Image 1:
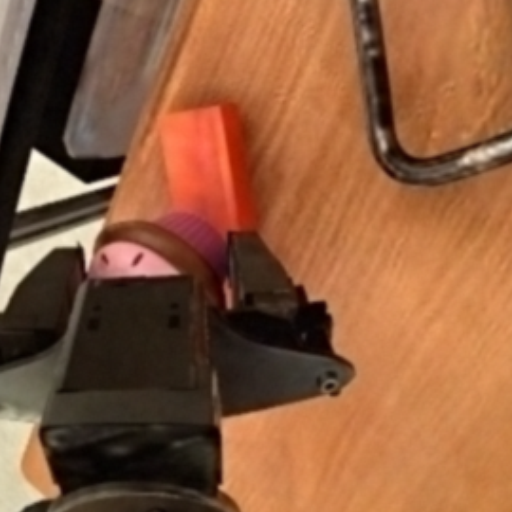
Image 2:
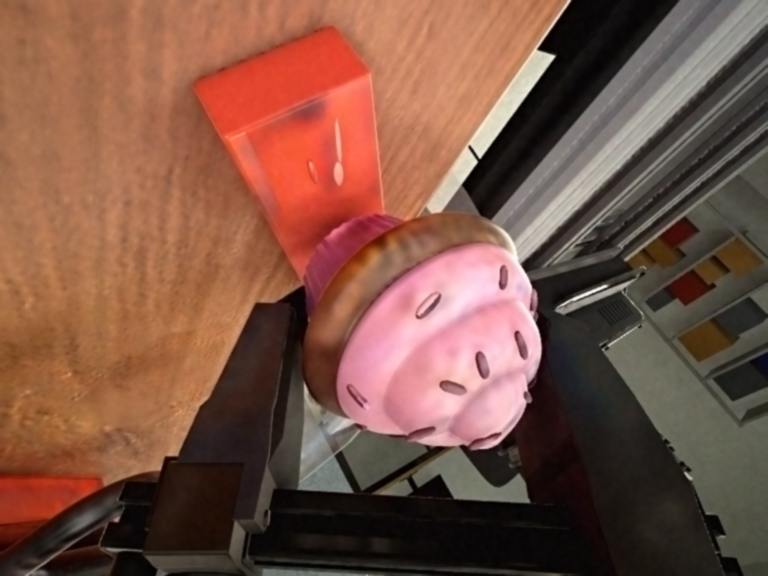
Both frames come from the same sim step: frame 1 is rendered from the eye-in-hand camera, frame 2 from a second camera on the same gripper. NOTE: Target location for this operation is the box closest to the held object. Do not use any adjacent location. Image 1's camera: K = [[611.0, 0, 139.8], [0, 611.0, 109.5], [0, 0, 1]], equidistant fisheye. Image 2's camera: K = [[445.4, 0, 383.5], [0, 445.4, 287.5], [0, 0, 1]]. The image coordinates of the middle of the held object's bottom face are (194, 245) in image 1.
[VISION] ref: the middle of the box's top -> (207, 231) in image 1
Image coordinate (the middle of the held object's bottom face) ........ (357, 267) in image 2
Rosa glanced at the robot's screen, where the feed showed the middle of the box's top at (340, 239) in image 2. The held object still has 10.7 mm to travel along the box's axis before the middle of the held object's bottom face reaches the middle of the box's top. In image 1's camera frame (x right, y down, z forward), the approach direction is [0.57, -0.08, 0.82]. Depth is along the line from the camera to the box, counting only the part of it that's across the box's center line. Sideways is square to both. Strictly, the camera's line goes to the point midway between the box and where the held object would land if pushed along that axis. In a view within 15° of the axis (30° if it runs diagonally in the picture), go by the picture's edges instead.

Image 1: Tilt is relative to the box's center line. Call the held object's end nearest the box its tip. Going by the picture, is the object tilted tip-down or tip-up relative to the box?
tip-up
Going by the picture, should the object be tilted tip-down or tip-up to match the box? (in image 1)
tip-down
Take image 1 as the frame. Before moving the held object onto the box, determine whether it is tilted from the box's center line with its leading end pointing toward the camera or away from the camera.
Toward
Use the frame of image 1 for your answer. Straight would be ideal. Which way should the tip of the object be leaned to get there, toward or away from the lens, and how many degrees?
Away from the lens, 13°
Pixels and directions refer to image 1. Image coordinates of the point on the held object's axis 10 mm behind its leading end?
(180, 261)
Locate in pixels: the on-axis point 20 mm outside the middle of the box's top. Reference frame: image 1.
(179, 245)
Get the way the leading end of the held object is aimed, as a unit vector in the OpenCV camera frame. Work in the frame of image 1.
[0.55, -0.41, 0.72]
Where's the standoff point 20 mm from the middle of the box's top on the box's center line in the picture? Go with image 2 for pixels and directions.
(377, 301)
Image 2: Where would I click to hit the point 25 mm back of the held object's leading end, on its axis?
(416, 331)
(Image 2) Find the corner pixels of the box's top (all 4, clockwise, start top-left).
(220, 139), (373, 69), (393, 284), (323, 322)
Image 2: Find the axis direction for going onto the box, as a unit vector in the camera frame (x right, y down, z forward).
[-0.50, -0.79, 0.36]
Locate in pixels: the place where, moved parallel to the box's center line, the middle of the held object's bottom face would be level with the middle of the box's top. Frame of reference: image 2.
(338, 235)
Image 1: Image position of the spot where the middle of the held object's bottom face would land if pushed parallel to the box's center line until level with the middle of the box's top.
(208, 237)
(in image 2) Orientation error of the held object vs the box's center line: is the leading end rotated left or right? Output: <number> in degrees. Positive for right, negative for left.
-8
